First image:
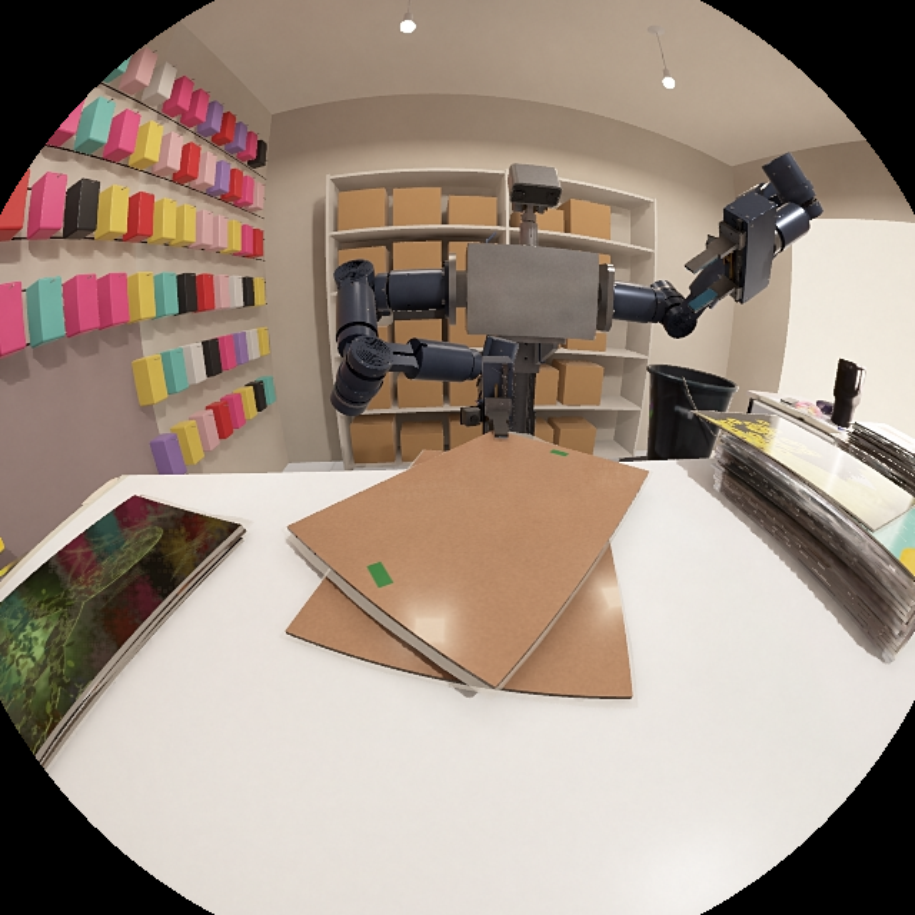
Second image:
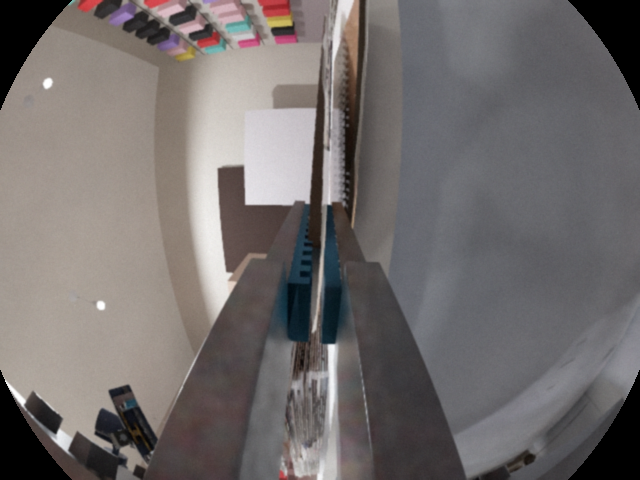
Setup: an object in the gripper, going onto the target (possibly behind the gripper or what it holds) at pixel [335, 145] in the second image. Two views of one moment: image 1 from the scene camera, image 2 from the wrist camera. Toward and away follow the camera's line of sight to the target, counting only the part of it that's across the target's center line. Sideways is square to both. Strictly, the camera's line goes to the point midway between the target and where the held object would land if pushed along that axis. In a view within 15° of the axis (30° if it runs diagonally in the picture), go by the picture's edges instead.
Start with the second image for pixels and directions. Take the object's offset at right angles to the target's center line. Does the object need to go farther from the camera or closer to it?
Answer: Farther from the camera, by 23 mm.

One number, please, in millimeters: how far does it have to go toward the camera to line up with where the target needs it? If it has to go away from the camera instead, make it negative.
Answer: -23 mm

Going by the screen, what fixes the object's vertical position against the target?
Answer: Bring it higher
